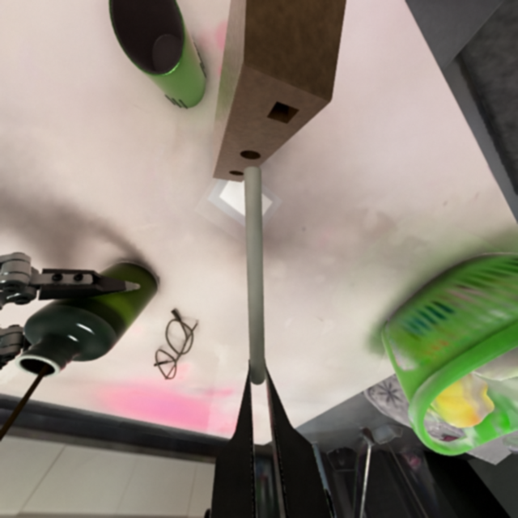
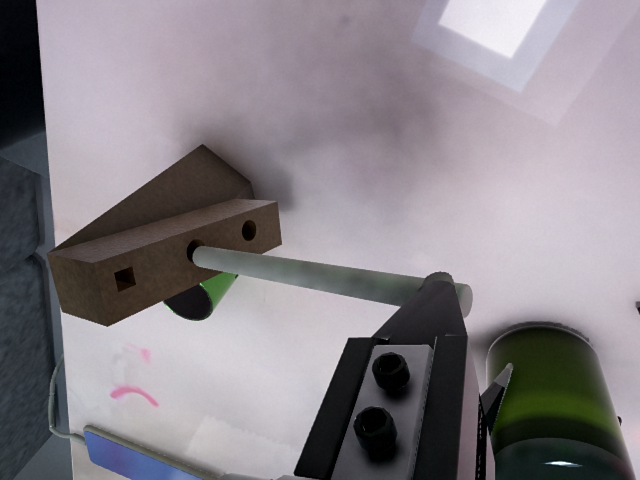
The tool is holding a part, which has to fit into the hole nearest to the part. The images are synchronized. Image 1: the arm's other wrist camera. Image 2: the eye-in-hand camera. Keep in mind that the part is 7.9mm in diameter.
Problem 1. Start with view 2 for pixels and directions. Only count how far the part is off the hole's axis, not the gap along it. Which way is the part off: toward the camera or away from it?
Toward the camera, 4 mm.
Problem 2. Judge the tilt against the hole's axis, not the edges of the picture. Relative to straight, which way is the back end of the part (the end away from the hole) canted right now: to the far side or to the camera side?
Camera side
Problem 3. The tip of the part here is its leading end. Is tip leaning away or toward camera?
away
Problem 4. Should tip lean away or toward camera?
toward
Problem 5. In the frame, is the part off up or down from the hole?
down
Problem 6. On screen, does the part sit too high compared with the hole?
No
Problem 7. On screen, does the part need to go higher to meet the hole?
Yes
